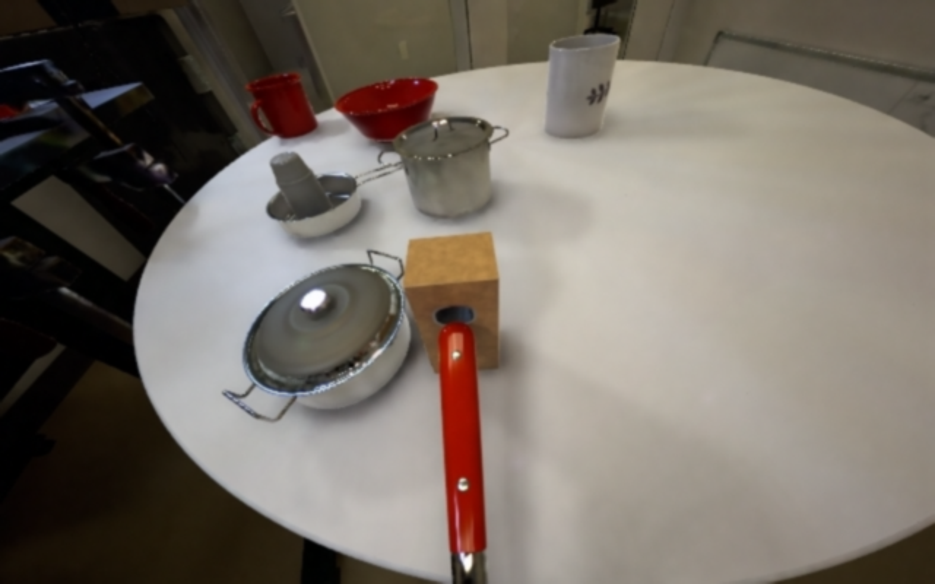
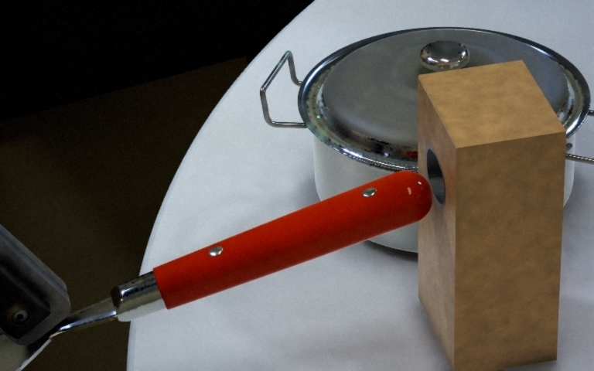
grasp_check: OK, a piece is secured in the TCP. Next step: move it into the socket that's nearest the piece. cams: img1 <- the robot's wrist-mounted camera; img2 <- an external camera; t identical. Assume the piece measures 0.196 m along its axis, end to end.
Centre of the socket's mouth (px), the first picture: (454, 316)
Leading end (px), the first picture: (455, 322)
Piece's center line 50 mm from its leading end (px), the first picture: (462, 432)
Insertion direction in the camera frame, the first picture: [-0.05, -0.74, 0.67]
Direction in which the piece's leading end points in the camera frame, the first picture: [-0.07, -0.88, 0.46]
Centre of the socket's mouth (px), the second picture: (435, 176)
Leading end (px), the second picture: (431, 187)
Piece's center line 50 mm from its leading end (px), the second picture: (277, 246)
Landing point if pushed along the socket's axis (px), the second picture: (435, 186)
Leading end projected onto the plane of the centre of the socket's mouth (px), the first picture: (455, 320)
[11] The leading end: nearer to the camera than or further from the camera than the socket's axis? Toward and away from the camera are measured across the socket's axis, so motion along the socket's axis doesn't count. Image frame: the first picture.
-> Further
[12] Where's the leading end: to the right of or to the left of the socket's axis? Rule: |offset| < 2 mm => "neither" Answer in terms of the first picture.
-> neither
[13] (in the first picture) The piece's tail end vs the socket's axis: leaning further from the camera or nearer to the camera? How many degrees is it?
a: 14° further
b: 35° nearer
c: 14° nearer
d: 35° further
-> a
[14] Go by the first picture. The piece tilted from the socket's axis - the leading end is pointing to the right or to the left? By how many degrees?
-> Left, 2°
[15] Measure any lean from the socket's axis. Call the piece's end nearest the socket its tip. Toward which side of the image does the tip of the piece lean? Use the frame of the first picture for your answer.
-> Left
